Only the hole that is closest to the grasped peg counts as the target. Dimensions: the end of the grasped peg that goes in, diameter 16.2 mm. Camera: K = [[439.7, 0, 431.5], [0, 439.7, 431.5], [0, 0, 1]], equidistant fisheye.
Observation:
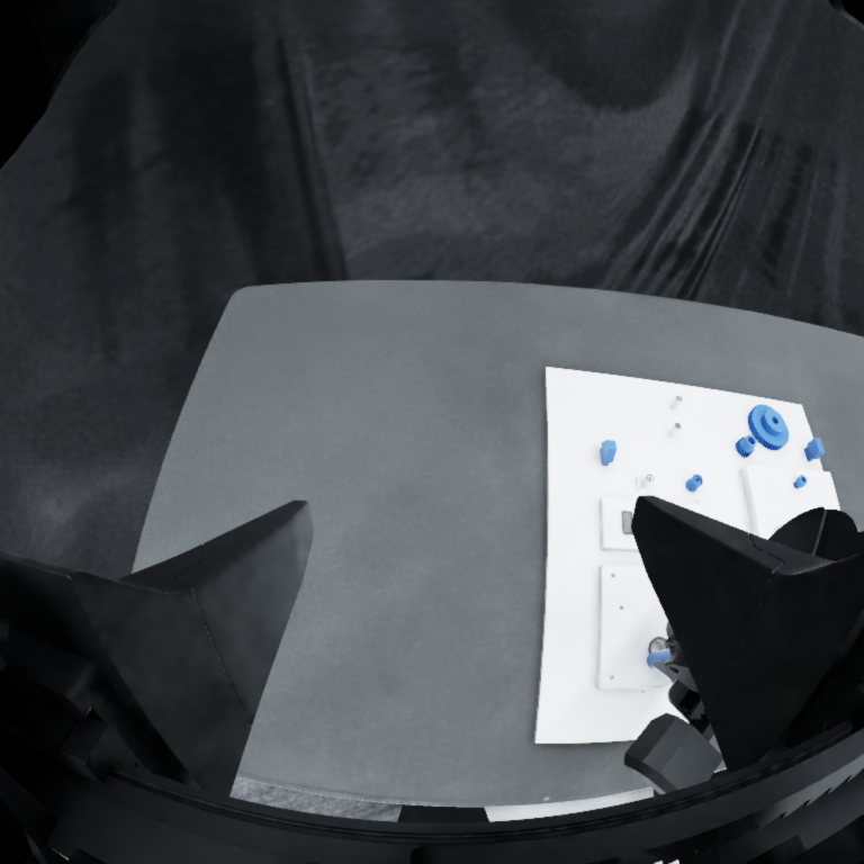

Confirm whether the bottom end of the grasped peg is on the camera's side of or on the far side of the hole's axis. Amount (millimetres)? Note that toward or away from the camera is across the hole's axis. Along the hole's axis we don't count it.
camera's side, 7 mm
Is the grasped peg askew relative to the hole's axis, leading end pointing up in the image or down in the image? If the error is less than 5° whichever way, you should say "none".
none
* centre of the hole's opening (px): (659, 648)
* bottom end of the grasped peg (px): (654, 660)
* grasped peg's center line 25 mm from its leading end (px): (667, 658)
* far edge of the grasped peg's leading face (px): (662, 658)
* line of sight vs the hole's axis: 27°
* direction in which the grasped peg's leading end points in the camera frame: [0.03, 0.52, 0.85]
